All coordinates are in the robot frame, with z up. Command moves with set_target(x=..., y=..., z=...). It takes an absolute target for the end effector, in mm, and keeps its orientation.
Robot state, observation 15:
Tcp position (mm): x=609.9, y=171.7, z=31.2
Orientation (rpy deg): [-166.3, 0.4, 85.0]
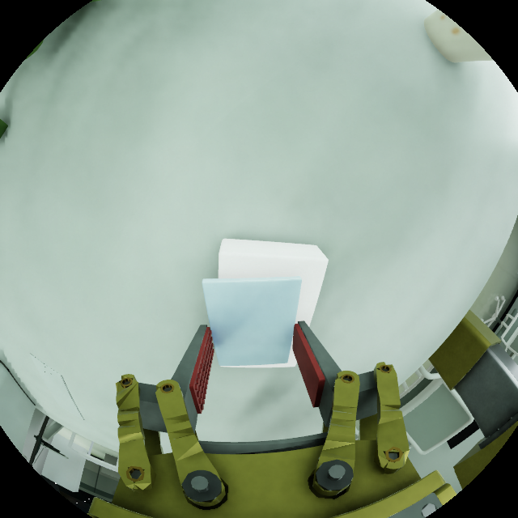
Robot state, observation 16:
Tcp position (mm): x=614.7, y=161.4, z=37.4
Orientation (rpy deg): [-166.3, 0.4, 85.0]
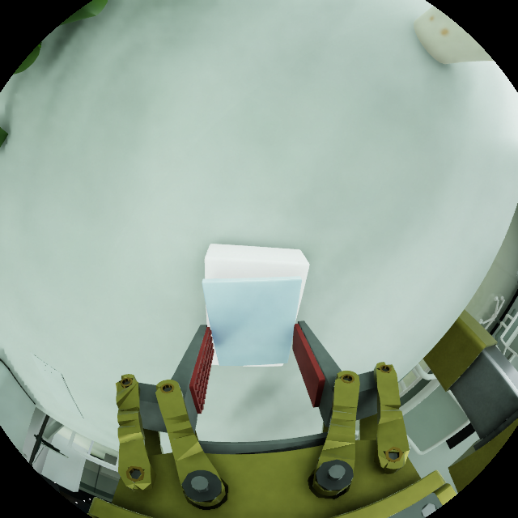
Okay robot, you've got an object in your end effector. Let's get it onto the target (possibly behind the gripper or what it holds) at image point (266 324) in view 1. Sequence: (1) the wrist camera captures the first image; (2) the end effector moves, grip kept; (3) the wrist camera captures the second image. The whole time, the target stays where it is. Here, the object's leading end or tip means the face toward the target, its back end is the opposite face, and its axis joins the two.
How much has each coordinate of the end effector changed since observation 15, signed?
x=4.8, y=-10.3, z=6.2
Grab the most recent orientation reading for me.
[-166.3, 0.4, 85.0]
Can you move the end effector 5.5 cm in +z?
set_target(x=614.7, y=161.4, z=92.4)
